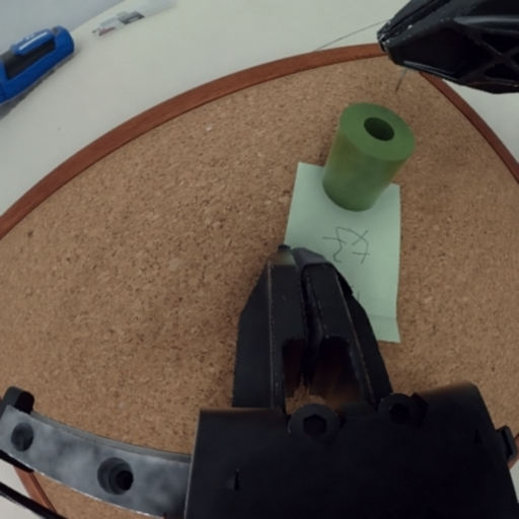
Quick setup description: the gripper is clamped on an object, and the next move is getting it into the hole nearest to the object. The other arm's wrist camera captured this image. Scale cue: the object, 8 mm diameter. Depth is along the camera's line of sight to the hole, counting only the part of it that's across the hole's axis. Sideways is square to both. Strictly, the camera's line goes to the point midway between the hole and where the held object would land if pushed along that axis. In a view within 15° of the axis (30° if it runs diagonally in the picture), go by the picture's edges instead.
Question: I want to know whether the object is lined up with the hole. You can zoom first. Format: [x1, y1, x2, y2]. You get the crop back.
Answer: [320, 40, 430, 150]
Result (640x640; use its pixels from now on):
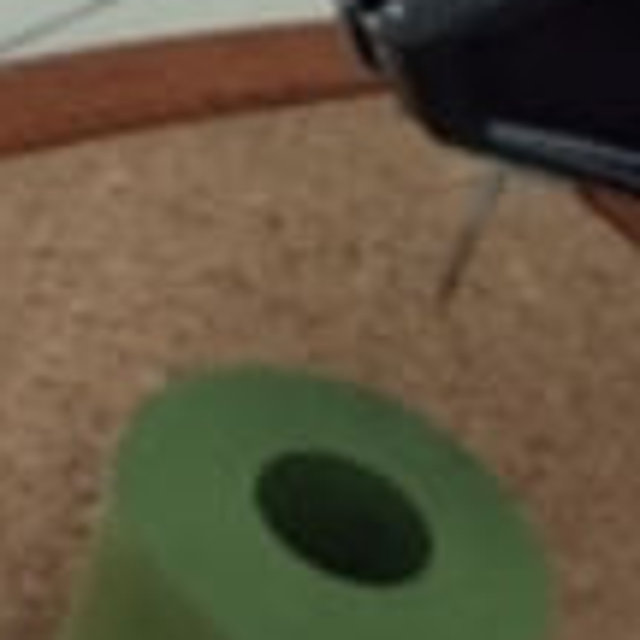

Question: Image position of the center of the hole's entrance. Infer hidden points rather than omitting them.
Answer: [345, 516]

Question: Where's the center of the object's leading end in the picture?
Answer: [436, 317]

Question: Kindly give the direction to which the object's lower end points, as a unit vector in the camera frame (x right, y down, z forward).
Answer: [-0.01, 0.36, 0.93]

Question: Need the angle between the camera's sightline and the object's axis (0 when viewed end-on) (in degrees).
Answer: 64°

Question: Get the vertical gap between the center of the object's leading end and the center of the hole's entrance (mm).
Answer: 15.9 mm

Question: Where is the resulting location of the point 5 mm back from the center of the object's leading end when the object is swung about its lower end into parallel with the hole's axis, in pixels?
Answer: [466, 249]

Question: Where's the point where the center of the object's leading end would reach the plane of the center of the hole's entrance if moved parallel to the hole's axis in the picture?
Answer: [346, 508]
